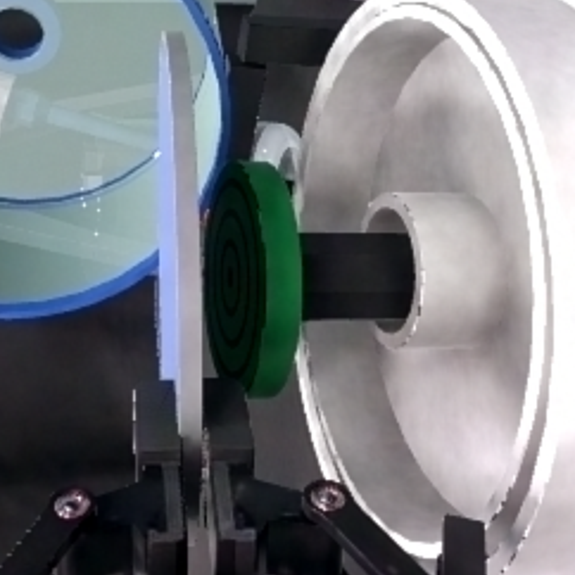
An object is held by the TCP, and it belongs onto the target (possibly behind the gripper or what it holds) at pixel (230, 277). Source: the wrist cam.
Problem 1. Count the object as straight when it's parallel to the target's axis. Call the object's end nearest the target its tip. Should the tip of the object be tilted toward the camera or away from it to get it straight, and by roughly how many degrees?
Away from the camera, 9°
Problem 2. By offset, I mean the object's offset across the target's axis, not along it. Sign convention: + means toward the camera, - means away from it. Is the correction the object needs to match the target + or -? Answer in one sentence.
The correction is -.
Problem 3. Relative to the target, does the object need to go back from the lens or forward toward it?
Back from the lens, 4.1 mm.
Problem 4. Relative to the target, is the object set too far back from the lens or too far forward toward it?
Too far forward toward the lens, 4.1 mm.
